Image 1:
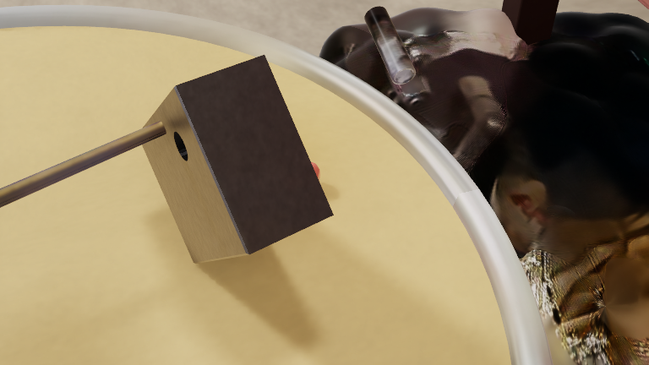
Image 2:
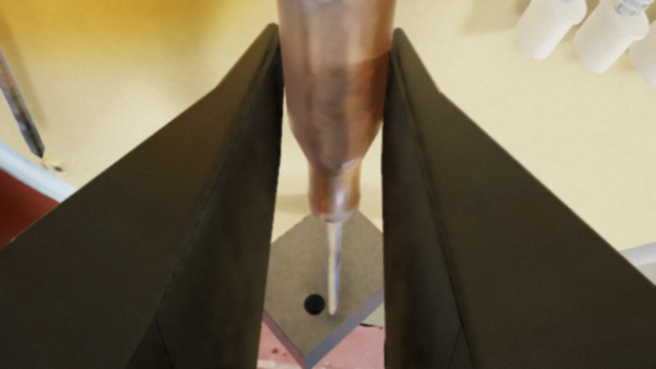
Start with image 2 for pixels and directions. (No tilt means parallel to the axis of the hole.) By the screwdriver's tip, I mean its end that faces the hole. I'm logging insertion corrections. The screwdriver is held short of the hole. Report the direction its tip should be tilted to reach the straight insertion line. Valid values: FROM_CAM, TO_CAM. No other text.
FROM_CAM
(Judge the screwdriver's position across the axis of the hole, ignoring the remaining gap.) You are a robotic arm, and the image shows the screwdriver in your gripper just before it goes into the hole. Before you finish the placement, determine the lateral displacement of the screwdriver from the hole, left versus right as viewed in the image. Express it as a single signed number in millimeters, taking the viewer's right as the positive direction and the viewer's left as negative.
+7.3 mm
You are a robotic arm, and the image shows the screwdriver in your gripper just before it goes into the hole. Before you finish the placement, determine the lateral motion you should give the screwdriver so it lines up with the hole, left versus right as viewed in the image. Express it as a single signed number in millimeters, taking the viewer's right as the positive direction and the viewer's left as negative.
-7.3 mm
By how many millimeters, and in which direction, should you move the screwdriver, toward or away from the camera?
2.9 mm away from the camera
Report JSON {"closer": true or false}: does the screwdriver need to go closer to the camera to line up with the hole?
{"closer": false}
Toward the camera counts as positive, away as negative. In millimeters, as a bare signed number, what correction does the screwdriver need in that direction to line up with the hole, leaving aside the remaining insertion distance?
-2.9
